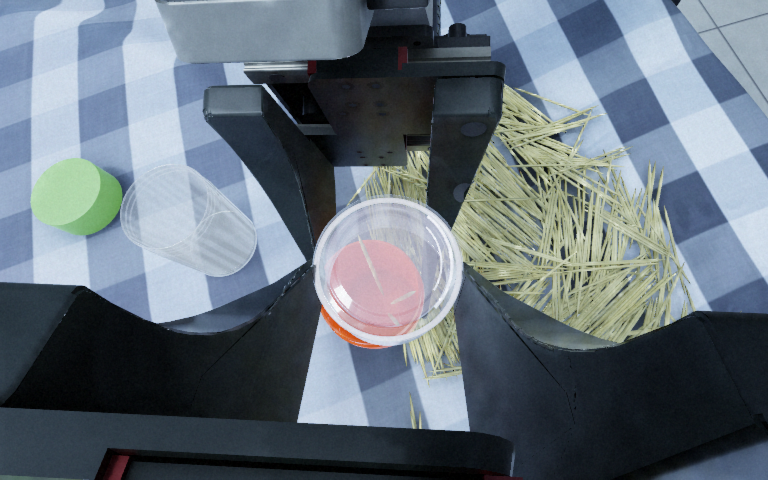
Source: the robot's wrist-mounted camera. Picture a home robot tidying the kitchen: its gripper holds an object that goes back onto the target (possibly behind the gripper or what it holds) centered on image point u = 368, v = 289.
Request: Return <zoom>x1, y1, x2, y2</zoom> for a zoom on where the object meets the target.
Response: <zoom>240, 200, 480, 440</zoom>
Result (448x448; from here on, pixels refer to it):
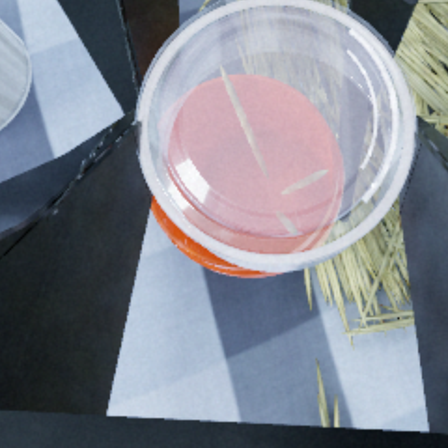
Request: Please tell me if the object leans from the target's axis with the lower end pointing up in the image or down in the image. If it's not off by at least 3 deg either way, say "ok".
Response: ok
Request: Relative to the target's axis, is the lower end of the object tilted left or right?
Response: Left
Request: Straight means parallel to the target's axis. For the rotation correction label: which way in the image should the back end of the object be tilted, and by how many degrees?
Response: Left, 4.9°
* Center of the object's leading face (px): [276, 154]
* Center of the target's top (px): [239, 166]
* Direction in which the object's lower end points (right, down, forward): [0.01, 0.30, 0.95]
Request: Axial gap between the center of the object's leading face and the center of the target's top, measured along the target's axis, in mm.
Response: Can't tell exactly when looking along the axis: roughly 2 to 21 mm. A look from the side would help.
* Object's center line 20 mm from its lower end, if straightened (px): [266, 132]
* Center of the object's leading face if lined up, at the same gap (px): [232, 155]
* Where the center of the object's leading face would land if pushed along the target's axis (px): [281, 166]
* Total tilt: 4.9 deg
